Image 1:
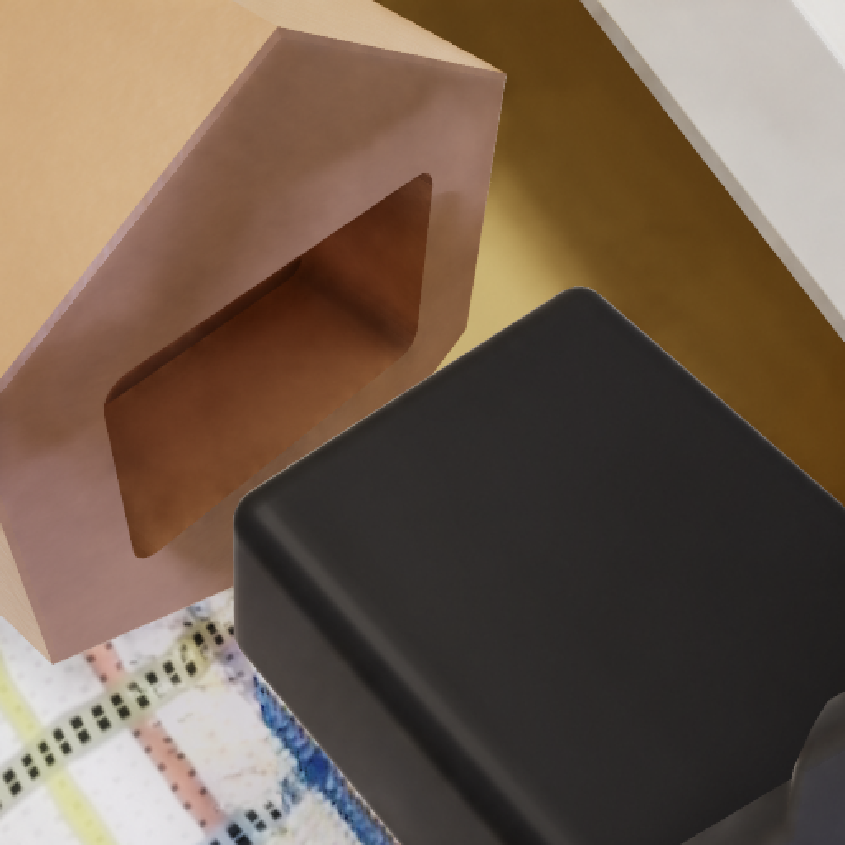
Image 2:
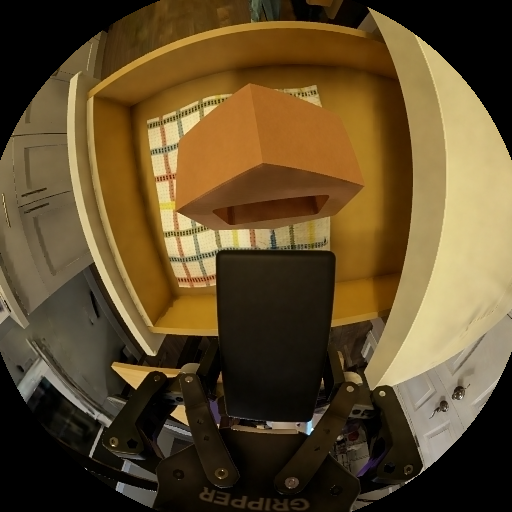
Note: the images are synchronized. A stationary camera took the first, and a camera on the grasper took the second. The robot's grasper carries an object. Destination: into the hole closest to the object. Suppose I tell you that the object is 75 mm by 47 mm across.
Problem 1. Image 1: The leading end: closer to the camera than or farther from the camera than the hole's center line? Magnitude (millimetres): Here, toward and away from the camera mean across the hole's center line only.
0.4 mm farther
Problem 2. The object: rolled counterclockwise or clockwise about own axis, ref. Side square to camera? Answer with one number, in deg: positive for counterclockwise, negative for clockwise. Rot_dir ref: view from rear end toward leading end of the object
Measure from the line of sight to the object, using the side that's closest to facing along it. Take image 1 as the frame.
-28
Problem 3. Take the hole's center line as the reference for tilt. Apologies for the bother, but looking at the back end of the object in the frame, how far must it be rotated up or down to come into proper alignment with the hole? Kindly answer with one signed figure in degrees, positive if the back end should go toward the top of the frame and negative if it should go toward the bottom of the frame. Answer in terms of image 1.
+9°
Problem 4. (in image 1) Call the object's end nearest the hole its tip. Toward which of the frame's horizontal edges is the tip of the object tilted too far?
Toward the top edge
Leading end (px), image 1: [401, 453]
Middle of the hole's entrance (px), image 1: [287, 364]
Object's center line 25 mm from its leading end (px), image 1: [502, 557]
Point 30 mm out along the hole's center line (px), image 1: [414, 457]
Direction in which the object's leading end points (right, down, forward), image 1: [-0.66, -0.66, 0.36]
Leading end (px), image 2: [276, 249]
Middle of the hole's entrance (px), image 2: [272, 211]
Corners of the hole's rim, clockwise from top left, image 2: [209, 210], [331, 194], [317, 214], [229, 225]
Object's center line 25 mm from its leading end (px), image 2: [275, 284]
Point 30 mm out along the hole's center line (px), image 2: [277, 252]
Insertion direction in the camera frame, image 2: [-0.11, -0.99, 0.07]
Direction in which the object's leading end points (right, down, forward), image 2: [0.00, -1.00, -0.04]
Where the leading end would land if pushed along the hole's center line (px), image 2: [271, 211]
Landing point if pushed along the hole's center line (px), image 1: [285, 368]
